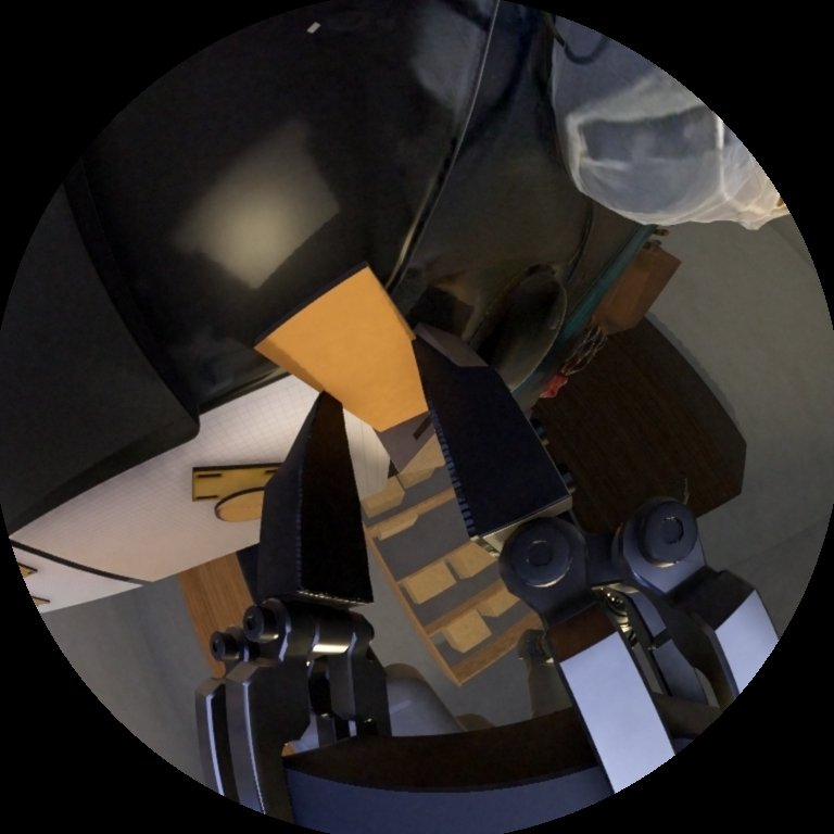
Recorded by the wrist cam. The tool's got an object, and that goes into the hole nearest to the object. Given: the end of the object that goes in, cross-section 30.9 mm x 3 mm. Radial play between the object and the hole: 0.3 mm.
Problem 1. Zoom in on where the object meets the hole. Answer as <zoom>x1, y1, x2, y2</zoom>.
<zoom>160, 240, 550, 630</zoom>
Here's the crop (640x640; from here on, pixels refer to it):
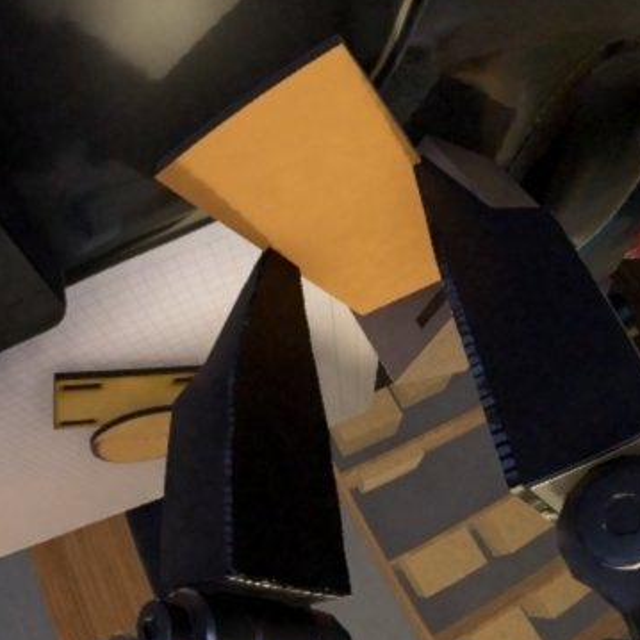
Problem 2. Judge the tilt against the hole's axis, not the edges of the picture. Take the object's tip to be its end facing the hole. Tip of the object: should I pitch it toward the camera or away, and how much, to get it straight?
Toward, 16.6°
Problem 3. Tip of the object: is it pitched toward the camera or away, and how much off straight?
Away, 16.6°
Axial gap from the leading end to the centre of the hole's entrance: 0.0185 m
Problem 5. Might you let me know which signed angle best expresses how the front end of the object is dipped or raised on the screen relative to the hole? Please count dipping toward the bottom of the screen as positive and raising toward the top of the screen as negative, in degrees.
+22.1°
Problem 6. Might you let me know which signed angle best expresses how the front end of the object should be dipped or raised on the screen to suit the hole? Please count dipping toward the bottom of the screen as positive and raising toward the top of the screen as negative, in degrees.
-22.1°
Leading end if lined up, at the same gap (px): (401, 284)
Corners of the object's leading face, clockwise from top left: (362, 306), (478, 249), (483, 260), (365, 317)
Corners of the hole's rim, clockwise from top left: (482, 236), (490, 246), (421, 329), (415, 319)
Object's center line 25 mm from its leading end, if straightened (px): (332, 282)
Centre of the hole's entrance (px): (450, 285)
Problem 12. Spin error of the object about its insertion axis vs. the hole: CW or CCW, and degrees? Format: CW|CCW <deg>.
CW 13.0
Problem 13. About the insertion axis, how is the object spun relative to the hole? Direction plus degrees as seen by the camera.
CW 13.0°
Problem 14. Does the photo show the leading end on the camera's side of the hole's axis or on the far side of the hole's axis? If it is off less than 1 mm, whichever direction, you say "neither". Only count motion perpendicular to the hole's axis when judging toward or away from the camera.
Camera's side
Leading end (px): (420, 284)
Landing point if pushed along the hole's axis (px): (468, 285)
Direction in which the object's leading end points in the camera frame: [0.38, 0.37, 0.85]
